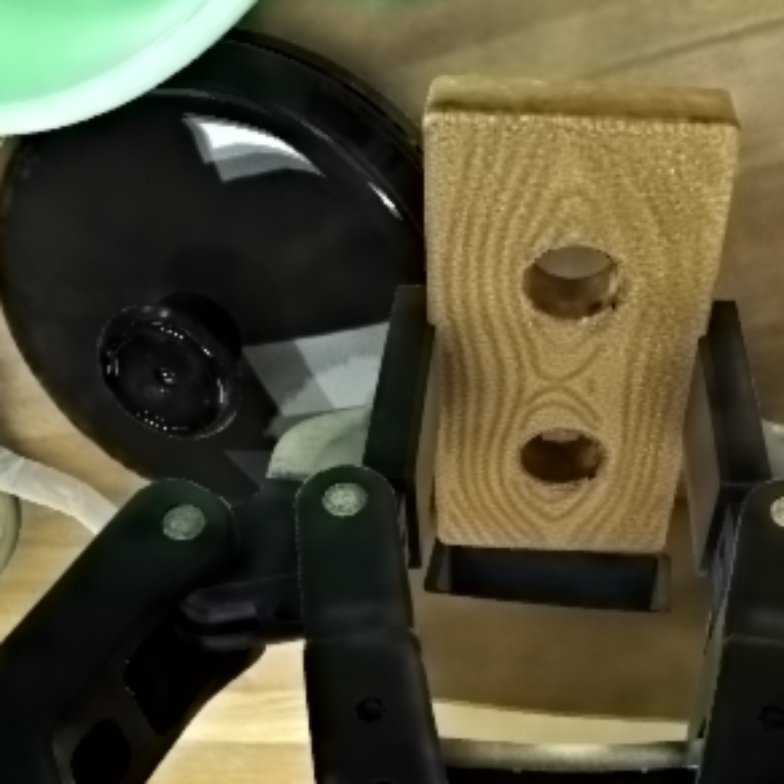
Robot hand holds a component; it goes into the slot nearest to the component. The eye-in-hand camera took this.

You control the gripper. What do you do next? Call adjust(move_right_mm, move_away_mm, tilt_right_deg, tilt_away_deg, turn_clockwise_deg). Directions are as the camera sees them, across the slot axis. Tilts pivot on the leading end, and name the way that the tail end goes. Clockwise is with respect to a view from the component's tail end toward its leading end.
adjust(0.3, 17.5, 0, 10, 5)
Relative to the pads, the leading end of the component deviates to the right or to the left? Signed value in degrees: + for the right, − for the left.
0
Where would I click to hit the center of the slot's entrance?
[549, 574]
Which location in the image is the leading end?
[551, 529]
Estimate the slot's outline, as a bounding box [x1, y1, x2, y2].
[435, 538, 658, 609]
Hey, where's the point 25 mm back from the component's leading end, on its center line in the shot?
[558, 440]
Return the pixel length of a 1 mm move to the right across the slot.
4.7
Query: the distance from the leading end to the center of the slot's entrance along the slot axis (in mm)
30.4
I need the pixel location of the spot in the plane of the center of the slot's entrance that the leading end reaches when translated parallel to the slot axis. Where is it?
[544, 634]
